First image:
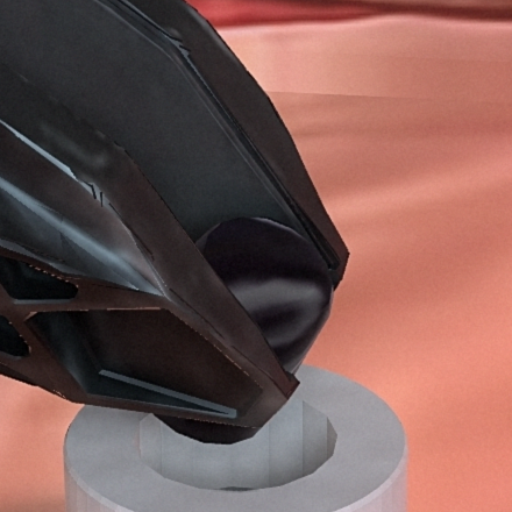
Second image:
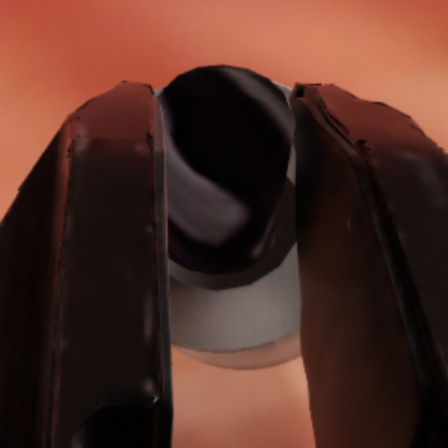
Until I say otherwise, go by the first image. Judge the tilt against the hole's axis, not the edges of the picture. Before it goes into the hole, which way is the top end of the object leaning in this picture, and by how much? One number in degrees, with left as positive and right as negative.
-21°
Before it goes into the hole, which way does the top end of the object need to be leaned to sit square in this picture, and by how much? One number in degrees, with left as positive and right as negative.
21°
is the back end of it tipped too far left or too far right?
right
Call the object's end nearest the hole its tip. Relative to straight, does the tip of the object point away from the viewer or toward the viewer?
away
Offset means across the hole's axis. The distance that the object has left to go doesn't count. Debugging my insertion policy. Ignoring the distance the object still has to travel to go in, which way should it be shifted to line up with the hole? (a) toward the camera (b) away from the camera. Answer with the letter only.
a
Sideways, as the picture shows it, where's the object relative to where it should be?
Too far left
